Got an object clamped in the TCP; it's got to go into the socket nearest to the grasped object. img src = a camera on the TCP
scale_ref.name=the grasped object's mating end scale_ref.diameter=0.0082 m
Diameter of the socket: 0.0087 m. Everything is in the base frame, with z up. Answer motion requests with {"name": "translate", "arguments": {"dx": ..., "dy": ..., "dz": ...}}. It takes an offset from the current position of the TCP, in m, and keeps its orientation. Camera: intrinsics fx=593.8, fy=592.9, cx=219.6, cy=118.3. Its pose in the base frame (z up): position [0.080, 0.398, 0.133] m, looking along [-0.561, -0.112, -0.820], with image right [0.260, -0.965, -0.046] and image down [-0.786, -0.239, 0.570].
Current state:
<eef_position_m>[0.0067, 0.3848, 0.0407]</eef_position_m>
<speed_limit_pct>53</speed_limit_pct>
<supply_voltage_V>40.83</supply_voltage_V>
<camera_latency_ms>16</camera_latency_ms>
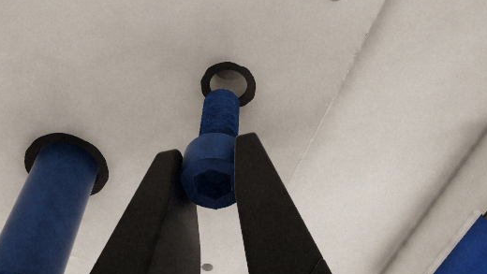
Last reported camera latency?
16 ms
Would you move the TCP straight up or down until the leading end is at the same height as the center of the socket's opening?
{"name": "translate", "arguments": {"dx": 0.0000, "dy": 0.0000, "dz": -0.0047}}
